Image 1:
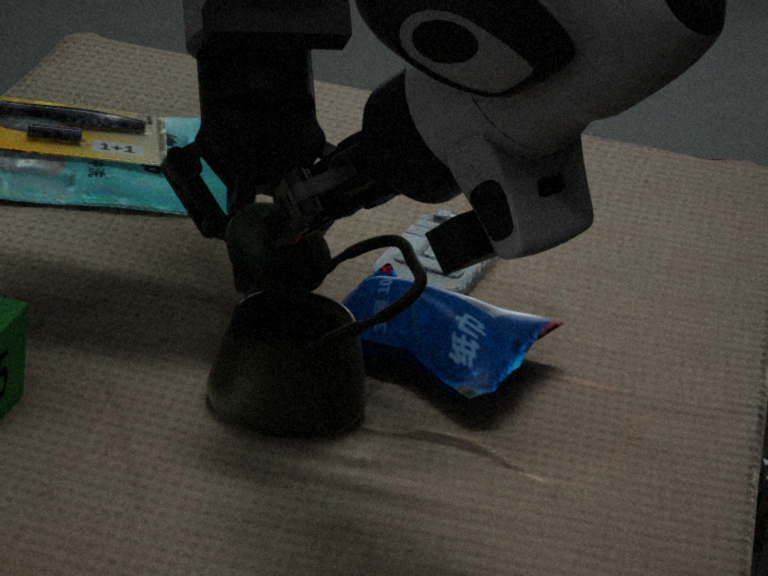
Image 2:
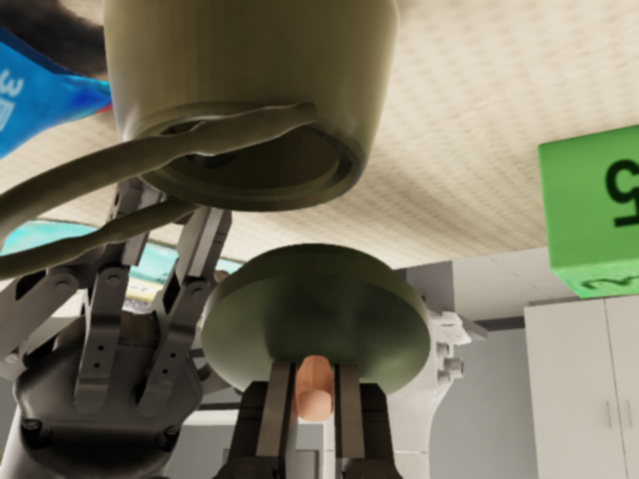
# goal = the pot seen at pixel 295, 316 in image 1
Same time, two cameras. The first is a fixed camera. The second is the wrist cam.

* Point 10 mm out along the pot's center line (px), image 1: x=297, y=301
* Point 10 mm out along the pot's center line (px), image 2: x=244, y=201
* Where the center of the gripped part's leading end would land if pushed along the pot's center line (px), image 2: x=319, y=177
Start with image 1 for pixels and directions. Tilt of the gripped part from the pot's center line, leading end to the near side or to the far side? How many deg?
Far side, 18.3 degrees
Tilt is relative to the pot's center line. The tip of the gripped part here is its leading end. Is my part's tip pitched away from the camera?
Yes.
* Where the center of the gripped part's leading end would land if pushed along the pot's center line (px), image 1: x=263, y=323
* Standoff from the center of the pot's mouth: 43 mm
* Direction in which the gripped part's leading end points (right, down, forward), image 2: [0.03, -0.71, 0.71]
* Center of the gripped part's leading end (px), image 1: x=270, y=260
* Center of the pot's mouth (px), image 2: x=245, y=172
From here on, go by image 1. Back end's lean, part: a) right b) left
a
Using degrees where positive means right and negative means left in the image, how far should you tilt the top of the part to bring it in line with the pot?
-19.4°
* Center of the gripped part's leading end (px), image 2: x=317, y=308
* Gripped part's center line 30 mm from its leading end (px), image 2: x=313, y=395
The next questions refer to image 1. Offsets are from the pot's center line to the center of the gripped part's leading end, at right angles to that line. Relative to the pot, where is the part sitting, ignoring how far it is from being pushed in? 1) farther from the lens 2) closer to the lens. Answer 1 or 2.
2
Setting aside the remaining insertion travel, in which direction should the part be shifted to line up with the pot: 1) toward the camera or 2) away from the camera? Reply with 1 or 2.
2
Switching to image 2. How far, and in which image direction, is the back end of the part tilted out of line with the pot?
2.5° to the left
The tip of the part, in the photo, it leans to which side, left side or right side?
right
